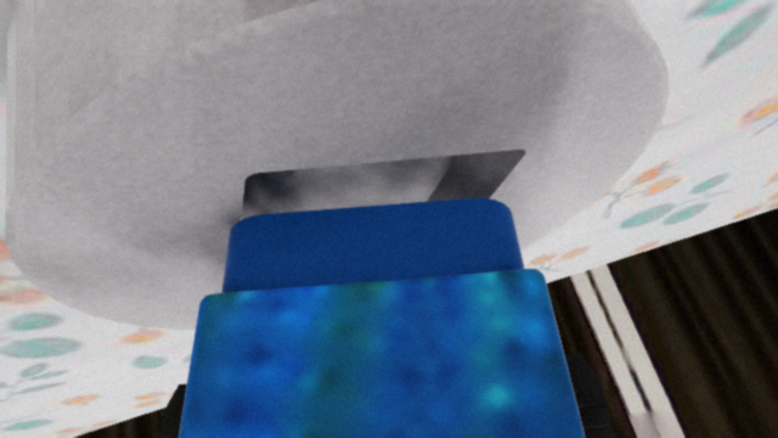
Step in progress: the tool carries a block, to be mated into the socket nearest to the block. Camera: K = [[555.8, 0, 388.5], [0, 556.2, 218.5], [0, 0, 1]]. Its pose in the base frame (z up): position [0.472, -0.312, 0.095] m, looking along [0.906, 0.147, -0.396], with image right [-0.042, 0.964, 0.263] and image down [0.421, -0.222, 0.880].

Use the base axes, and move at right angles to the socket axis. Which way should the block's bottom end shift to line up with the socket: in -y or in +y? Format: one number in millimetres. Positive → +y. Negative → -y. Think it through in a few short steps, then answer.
Move right ≈ 0.5 mm, along [-0.11, 0.99, 0.00]
Move away from the camera ≈ -1.3 mm, along [0.99, 0.11, 0.00]
y: 0.5 × 0.99 + -1.3 × 0.11 = 0.4 mm
Answer: 0.4
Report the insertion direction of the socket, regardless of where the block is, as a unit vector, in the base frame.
[0.00, 0.00, -1.00]
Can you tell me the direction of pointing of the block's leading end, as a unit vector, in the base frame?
[0.18, 0.21, -0.96]
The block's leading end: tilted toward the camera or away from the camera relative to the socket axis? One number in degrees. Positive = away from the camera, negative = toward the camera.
12
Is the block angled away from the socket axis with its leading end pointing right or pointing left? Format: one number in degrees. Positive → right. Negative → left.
11
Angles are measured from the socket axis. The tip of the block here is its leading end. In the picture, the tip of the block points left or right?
right
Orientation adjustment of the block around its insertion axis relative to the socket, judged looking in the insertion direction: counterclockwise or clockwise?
clockwise
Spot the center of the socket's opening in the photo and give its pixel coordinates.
[366, 228]
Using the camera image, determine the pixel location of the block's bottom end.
[378, 278]
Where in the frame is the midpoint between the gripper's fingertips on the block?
[380, 364]
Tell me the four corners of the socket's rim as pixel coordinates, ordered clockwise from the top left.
[245, 173], [531, 148], [435, 261], [233, 293]
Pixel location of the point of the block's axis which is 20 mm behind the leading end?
[382, 359]
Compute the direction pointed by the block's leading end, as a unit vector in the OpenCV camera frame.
[-0.06, -0.81, 0.58]
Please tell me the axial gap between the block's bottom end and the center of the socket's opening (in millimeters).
12.6
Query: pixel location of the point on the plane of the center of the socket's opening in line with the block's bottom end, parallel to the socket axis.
[365, 231]
